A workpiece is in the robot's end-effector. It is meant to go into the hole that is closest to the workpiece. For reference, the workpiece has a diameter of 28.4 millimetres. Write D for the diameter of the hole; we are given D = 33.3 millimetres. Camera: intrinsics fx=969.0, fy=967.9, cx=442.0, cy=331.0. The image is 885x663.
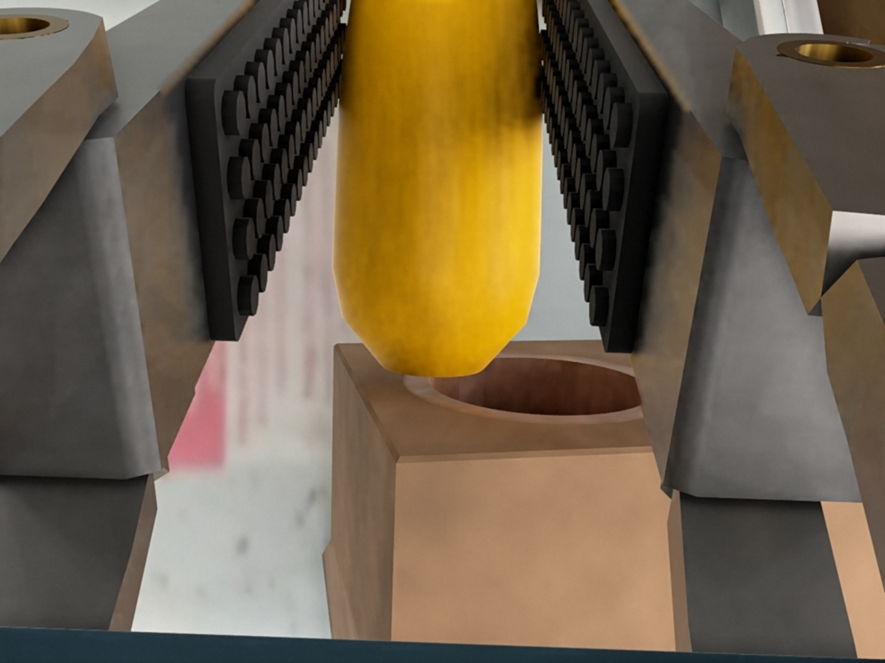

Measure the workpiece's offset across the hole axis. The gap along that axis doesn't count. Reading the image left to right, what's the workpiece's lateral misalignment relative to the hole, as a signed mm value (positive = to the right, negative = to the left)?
-15 mm
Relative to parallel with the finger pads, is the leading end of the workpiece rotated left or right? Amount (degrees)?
Right, 1°
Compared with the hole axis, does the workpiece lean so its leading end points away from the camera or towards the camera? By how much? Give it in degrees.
Towards, 2°
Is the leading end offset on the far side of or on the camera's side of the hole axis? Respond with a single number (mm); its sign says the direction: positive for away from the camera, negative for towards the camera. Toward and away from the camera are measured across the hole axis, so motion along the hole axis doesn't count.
-10
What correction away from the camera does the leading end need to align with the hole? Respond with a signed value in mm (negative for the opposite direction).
+10
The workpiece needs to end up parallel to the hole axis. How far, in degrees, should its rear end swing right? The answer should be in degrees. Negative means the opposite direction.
+1
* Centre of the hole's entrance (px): (539, 383)
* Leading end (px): (433, 366)
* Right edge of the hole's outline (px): (651, 388)
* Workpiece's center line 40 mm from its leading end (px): (439, 73)
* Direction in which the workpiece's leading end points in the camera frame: [-0.02, 0.98, 0.17]
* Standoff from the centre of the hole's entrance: 4 mm
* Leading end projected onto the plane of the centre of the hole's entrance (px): (432, 395)
